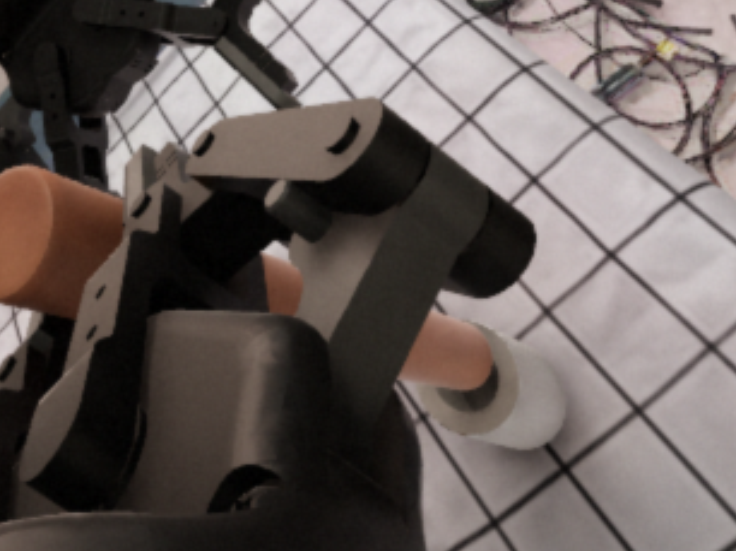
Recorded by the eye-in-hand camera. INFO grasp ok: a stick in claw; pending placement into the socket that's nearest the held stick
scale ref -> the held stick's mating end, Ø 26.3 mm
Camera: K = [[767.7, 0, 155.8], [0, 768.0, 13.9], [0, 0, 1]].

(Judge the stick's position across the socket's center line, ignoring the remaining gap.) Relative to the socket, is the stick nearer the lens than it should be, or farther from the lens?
Farther
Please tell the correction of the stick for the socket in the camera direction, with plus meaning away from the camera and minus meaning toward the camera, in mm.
-2 mm
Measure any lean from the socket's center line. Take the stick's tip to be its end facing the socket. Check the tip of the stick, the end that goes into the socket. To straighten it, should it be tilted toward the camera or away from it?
Toward the camera
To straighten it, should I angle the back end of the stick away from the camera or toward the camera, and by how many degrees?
Away from the camera, 5 degrees
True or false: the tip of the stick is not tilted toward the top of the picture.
False
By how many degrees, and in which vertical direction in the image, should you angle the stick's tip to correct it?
2° down
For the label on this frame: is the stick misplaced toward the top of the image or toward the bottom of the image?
Top
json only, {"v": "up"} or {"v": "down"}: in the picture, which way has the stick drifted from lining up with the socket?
{"v": "up"}
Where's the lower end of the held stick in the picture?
(460, 355)
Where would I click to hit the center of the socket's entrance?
(464, 375)
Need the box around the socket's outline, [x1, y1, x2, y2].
[431, 339, 498, 412]
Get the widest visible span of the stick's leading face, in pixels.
71 px
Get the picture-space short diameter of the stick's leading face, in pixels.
61 px
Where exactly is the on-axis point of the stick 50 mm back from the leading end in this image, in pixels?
(412, 341)
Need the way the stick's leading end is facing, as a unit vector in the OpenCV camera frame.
[0.62, 0.40, 0.68]
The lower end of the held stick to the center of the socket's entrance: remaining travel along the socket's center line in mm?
3 mm
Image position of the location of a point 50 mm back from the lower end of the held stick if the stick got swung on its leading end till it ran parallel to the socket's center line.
(403, 331)
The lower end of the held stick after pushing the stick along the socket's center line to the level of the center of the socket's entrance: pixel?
(463, 356)
